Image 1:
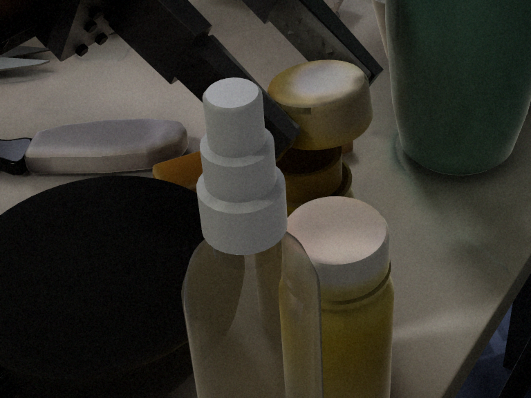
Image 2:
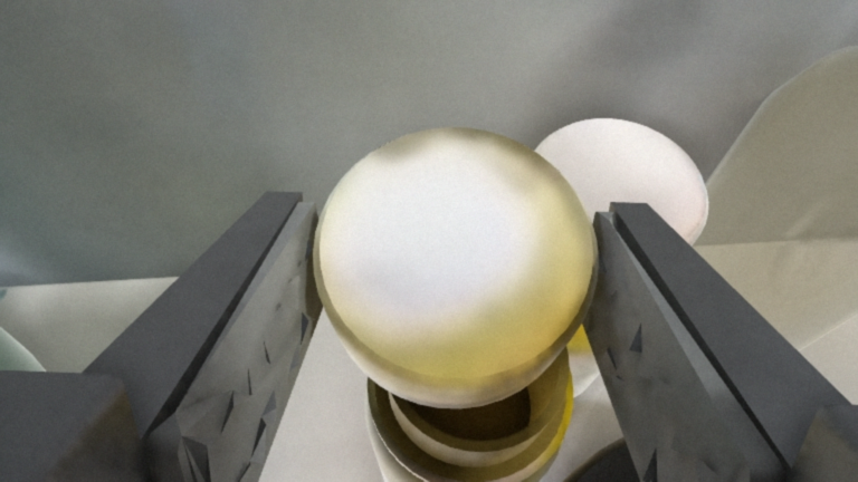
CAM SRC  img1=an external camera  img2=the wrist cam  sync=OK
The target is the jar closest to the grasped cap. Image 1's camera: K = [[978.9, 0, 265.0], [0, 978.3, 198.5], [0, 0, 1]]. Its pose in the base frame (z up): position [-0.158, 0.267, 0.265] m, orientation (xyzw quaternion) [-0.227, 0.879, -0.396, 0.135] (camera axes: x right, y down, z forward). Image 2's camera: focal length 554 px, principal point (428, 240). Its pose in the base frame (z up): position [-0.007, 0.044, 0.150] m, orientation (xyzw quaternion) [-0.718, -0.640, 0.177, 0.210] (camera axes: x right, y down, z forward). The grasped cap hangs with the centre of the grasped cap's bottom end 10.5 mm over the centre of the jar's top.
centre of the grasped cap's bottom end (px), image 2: (451, 284)
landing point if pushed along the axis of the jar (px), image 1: (322, 150)
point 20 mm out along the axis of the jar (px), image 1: (298, 98)
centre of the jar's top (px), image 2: (476, 355)
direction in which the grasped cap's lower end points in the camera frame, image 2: [0.00, 0.40, 0.92]
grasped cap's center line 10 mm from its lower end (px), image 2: (454, 255)
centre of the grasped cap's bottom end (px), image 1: (322, 123)
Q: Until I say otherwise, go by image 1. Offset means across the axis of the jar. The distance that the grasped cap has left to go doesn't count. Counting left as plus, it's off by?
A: -7.0 mm
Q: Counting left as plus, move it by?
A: 7.0 mm
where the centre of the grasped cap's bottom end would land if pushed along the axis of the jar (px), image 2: (447, 317)
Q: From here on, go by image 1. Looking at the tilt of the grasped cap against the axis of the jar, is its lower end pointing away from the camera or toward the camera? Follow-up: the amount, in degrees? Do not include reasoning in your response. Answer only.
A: 6° toward
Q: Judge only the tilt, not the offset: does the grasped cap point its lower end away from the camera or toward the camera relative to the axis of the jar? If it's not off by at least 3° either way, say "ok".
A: toward
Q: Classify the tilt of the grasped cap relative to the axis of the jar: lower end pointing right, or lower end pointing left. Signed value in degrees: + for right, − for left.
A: +6
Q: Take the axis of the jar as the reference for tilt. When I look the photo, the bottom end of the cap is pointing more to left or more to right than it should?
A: right
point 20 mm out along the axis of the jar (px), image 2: (492, 291)
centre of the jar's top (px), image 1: (300, 150)
